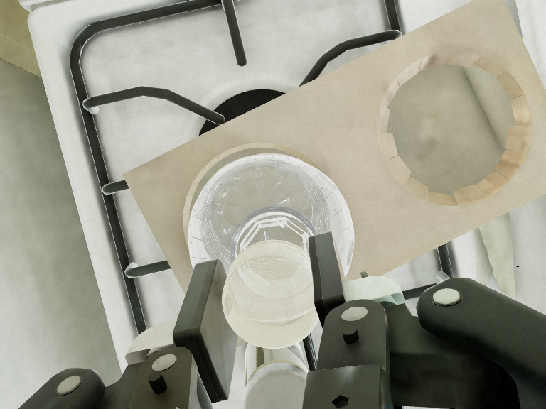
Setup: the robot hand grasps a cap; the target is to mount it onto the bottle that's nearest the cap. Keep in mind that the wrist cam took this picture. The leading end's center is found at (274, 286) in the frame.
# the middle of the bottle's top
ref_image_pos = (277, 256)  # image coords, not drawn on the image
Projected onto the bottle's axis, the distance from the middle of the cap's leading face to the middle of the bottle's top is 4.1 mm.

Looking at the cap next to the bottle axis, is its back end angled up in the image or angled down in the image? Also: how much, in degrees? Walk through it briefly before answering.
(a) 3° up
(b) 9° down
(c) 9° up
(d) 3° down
Leading end at (274, 286)
10 mm back along its center line: (272, 299)
If it were straight, that would be at (276, 293)
The difference has a component of 5.6 px down in the image
At about 3.69 px/mm, that's 5.6 / 3.69 = 1.5 mm
Its back end leans asin(1.5 / 10) = 9° that way, so its leading end points up in the image
=> b
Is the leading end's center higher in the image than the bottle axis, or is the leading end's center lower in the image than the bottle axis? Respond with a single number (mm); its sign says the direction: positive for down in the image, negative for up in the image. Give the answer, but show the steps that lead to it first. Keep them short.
Leading end at (274, 286), bottle at (277, 256)
Gap along the axis ≈ 4.1 mm
Pushed straight on, it lands at (273, 283)
Its miss has a component of 26.8 px down in the image
Scale that way ≈ 3.37 px/mm
Offset = 26.8 / 3.37 = 8.0 mm
=> 8.0
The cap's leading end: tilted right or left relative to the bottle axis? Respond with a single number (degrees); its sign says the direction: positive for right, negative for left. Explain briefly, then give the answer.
Leading end at (274, 286)
10 mm back along its center line: (272, 299)
If it were straight, that would be at (276, 293)
The difference has a component of 4.1 px left
At about 3.73 px/mm, that's 4.1 / 3.73 = 1.1 mm
Its back end leans asin(1.1 / 10) = 6° that way, so its leading end points right
=> 6
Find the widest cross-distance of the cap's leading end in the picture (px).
96
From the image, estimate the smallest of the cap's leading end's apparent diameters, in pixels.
90
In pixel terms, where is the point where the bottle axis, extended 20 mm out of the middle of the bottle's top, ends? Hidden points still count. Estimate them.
(281, 268)
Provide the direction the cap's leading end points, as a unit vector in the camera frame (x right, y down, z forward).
[0.06, -0.21, 0.98]
